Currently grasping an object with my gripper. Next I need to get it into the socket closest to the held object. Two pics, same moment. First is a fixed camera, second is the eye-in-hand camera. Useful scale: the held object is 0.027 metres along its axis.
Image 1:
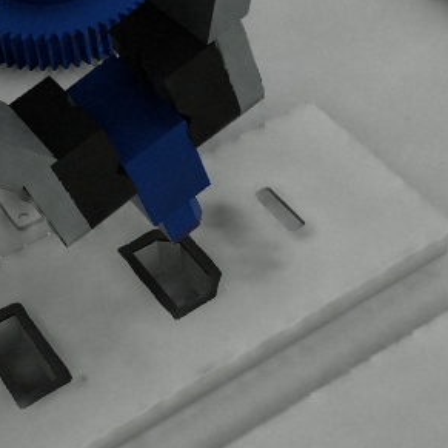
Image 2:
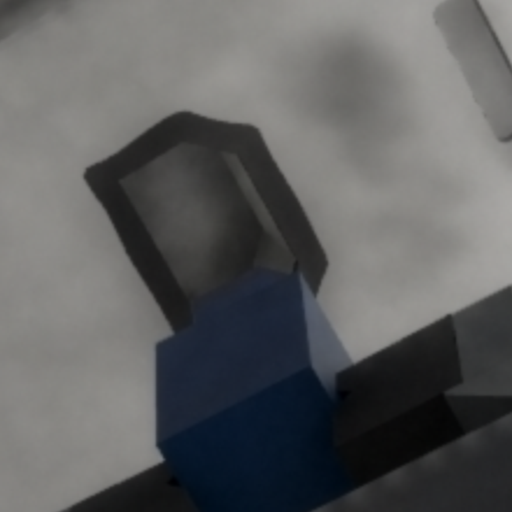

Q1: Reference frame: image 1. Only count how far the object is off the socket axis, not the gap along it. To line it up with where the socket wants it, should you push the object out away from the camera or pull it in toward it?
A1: Push out
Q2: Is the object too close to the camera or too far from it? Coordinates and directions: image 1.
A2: Too close
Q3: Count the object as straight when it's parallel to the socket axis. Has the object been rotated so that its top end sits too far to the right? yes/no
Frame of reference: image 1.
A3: no
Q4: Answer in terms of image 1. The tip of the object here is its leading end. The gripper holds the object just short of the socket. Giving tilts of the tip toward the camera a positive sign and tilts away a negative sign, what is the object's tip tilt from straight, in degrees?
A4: -6.3°
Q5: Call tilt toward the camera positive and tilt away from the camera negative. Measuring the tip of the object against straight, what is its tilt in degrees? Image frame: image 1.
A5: -6.3°
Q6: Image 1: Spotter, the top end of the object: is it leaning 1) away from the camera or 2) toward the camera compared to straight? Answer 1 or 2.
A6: 2
